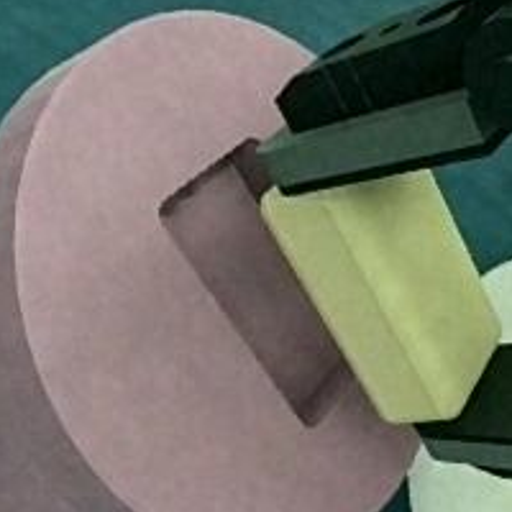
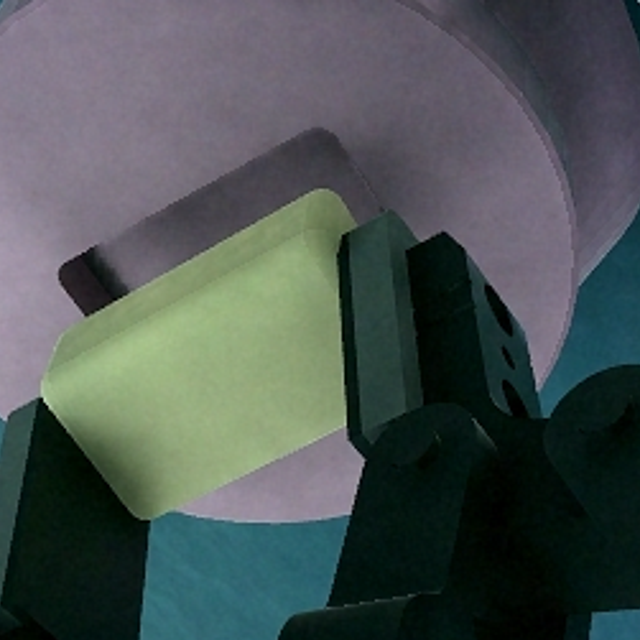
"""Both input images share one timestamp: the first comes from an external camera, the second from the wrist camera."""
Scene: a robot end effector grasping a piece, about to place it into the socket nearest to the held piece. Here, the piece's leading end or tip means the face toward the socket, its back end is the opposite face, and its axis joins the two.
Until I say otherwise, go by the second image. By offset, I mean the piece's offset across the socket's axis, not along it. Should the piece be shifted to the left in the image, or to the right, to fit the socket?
It should be shifted to the left.

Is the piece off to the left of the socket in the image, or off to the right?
It's off to the right.

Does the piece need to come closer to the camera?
No.

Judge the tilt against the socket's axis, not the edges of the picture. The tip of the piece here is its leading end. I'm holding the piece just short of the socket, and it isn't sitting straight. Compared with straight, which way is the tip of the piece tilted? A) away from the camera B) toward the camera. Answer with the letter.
A

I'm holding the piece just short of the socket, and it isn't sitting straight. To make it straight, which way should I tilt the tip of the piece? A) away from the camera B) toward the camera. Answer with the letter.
B
